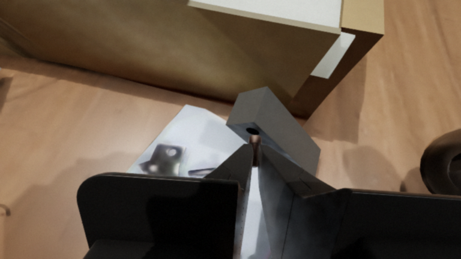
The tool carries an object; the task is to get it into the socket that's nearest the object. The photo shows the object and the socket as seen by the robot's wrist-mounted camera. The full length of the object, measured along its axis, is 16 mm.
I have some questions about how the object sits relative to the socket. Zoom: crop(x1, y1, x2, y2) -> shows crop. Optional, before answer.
crop(210, 90, 310, 190)
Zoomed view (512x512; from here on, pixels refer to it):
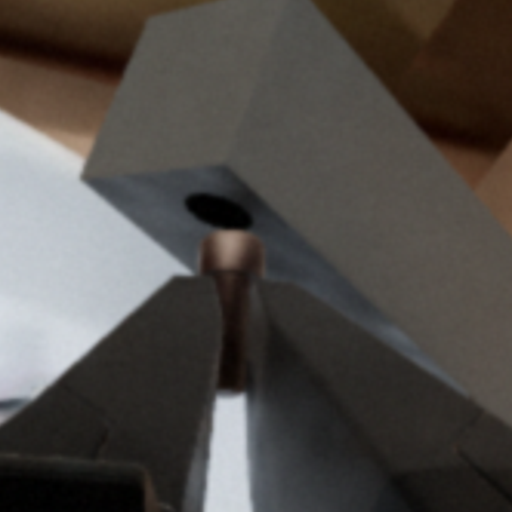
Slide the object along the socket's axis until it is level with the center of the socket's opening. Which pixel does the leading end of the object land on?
(240, 218)
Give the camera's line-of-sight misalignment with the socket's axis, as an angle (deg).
65 deg
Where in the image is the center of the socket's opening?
(218, 212)
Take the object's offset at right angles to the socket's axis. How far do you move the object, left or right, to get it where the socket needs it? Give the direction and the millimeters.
2.4 mm left
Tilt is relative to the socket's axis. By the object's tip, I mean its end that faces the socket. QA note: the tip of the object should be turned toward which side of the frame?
Right
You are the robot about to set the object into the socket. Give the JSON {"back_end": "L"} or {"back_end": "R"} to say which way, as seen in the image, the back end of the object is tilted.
{"back_end": "R"}
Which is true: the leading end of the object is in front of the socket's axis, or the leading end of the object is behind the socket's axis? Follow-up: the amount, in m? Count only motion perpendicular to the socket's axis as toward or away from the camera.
in front, 0.0005 m
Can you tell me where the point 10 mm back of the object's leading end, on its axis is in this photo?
(227, 332)
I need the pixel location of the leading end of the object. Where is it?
(232, 240)
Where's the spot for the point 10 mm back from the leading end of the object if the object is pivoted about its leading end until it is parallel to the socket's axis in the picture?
(201, 325)
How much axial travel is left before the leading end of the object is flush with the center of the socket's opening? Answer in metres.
0.0027 m
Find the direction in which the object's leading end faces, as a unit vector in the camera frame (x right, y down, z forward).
[0.09, -0.91, 0.40]
